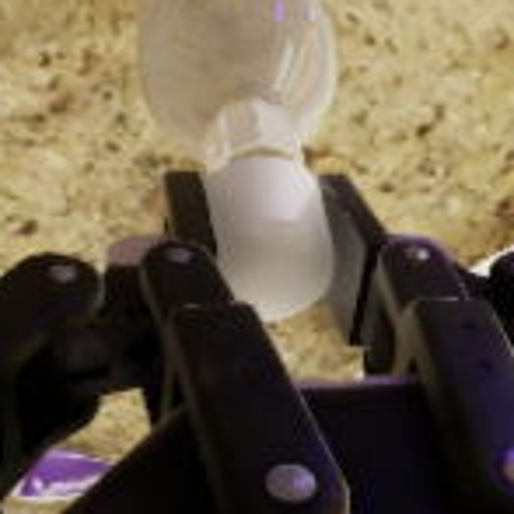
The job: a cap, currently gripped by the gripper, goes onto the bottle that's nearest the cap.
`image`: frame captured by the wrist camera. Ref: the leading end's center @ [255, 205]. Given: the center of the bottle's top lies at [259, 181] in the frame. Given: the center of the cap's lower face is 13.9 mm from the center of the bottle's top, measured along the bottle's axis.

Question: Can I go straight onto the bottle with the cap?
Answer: No. Tilt the cap's tail end 7.0° toward the camera, pivoting on its leading end. Move the cap 0.002 m right and 0.005 m away from the camera. Then push it straight on.
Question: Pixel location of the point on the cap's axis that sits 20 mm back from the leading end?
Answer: [268, 277]
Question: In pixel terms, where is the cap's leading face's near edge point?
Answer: [246, 156]
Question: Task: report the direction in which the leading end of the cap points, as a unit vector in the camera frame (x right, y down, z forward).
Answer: [-0.01, -0.64, 0.76]
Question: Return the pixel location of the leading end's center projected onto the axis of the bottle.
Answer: [266, 220]
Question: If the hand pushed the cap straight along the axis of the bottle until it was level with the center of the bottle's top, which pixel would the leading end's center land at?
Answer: [249, 167]
